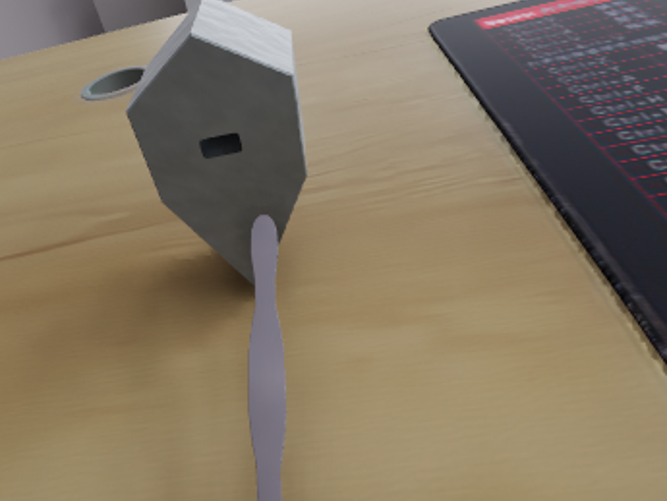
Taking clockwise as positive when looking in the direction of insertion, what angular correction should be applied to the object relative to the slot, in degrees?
-9.0°

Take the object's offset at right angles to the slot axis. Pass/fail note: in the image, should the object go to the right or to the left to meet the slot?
To the left

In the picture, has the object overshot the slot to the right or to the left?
It has overshot to the right.

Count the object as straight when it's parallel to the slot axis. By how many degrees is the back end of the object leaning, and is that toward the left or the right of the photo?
3.2°, toward the right.

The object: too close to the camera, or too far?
Too far

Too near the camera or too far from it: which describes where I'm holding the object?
Too far from it.

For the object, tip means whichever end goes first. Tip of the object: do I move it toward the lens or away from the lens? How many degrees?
Away from the lens, 11.1°

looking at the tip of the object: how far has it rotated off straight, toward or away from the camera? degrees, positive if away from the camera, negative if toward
-11.1°
